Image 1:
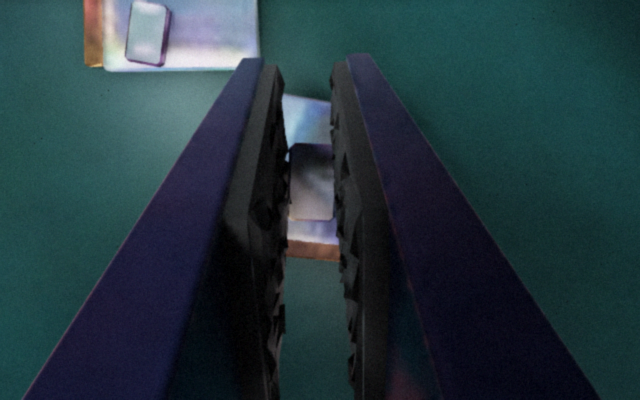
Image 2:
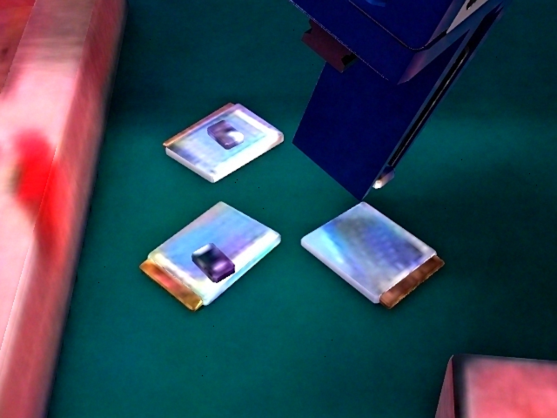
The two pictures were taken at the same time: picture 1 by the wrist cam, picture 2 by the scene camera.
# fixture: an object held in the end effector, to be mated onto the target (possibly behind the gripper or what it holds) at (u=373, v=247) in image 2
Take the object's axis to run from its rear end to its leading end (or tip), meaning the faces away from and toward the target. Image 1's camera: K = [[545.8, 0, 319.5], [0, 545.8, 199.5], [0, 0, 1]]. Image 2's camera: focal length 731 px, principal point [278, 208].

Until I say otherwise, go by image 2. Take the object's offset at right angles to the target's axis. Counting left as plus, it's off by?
4 mm
